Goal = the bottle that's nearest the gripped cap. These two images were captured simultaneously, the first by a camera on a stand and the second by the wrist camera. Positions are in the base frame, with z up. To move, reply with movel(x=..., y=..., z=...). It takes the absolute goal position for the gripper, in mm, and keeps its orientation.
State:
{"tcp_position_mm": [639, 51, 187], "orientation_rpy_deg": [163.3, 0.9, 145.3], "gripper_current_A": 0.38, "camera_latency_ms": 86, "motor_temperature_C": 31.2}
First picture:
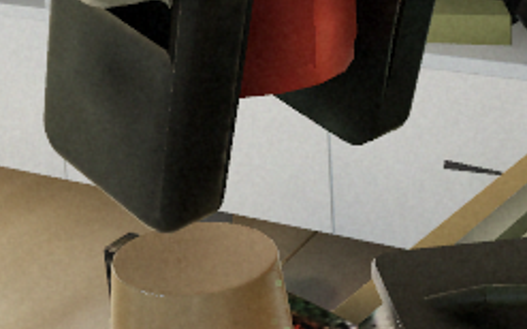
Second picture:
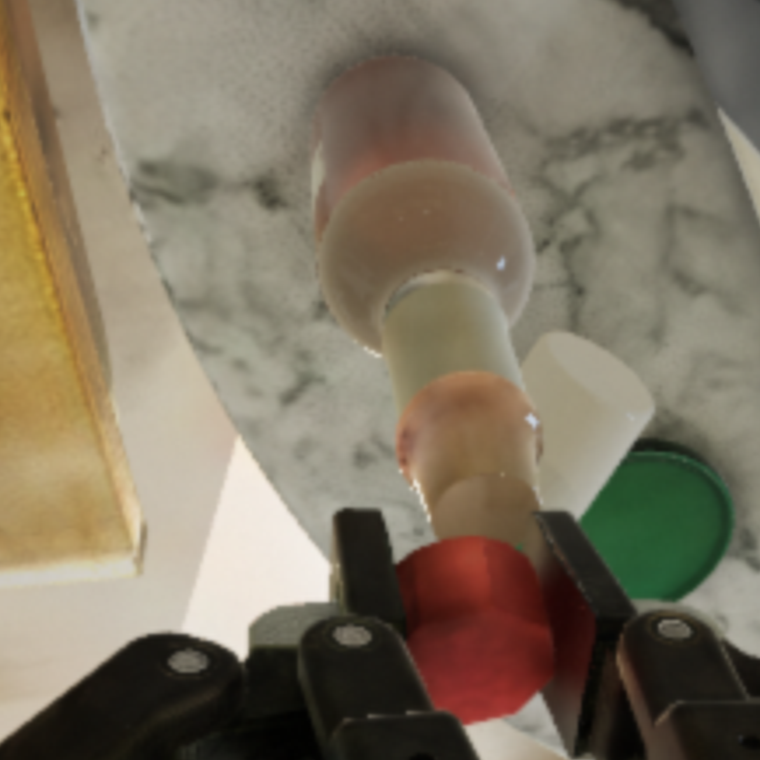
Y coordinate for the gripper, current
51
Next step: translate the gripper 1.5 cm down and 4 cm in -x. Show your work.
Now at [639, 51, 187]
Move by [-40, 0, -15]
x: 639 - 40 = 599
y: 51 + 0 = 51
z: 187 - 15 = 172
=> movel(x=599, y=51, z=172)
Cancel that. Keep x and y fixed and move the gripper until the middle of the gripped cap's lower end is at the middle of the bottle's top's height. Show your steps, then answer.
Now at [639, 51, 187]
Move by [0, 0, -20]
x: 639 + 0 = 639
y: 51 + 0 = 51
z: 187 - 20 = 167
=> movel(x=639, y=51, z=167)
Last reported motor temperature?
31.2 C
